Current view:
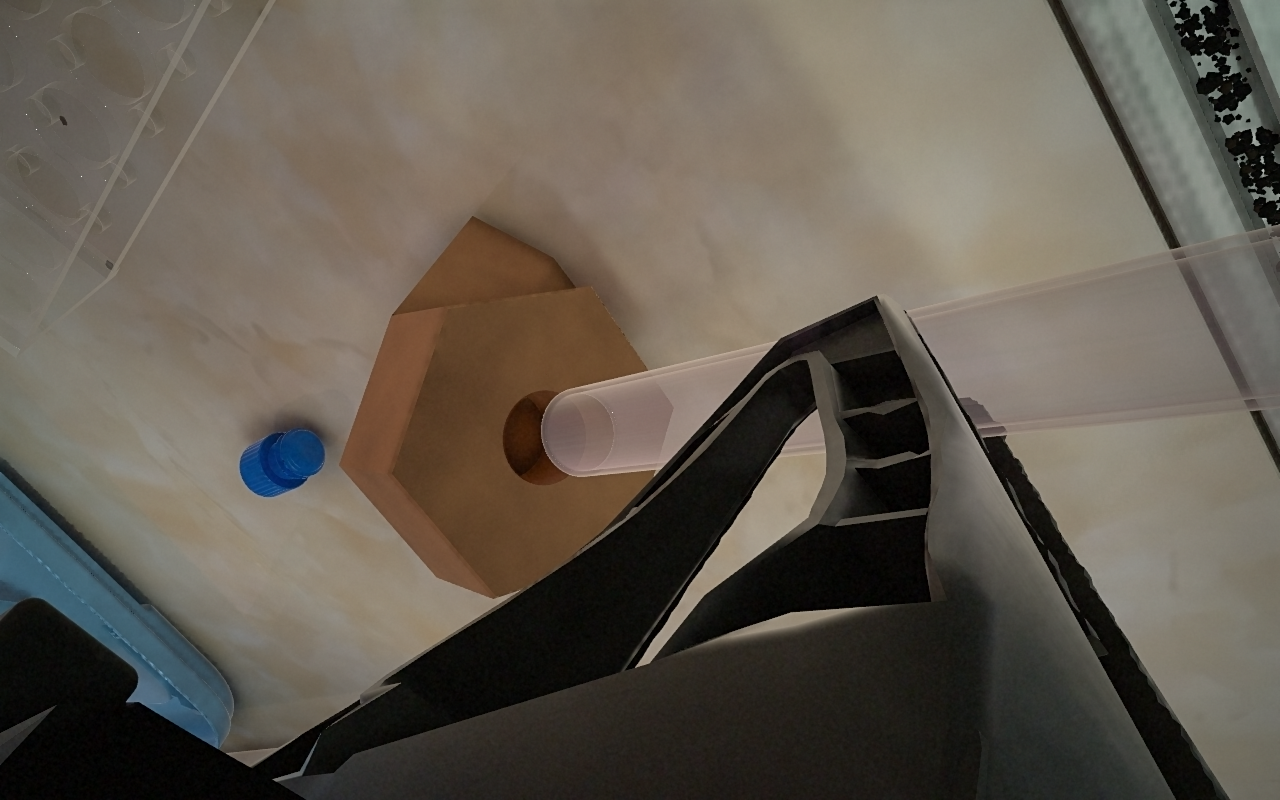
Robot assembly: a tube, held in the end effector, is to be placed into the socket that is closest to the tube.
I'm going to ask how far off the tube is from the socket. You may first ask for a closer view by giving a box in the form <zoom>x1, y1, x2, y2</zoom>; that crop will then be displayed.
<zoom>410, 230, 800, 620</zoom>
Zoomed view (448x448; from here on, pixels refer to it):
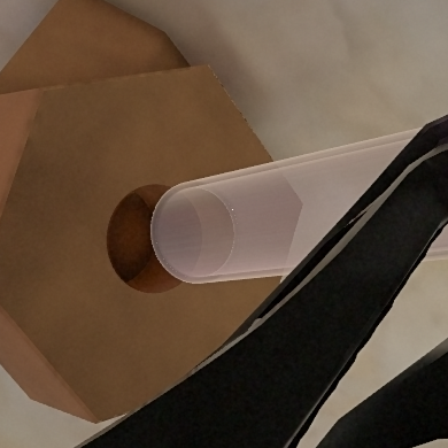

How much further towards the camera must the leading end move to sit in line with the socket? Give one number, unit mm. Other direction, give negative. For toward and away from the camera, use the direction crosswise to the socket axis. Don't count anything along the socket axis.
5.1

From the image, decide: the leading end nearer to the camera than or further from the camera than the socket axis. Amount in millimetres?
Further, 5.1 mm

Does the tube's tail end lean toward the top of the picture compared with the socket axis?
Yes

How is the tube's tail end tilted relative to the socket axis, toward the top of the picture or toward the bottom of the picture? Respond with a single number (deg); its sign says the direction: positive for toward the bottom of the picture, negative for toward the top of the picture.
-7

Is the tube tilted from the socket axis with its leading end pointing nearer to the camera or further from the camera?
Further

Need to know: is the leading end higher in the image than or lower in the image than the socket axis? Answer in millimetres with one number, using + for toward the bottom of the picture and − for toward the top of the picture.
-1.4

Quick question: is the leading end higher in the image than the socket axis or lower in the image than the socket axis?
Higher
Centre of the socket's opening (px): (155, 238)
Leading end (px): (195, 232)
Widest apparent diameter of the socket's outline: 109 px
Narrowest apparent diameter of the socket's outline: 95 px
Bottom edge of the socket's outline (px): (151, 293)
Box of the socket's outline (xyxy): [106, 184, 202, 293]
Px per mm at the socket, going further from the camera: 5.9
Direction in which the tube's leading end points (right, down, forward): [-0.55, 0.11, 0.83]
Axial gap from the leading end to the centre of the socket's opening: 2.9 mm
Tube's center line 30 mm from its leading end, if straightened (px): (318, 240)
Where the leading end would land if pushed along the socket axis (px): (185, 231)
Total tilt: 7 degrees
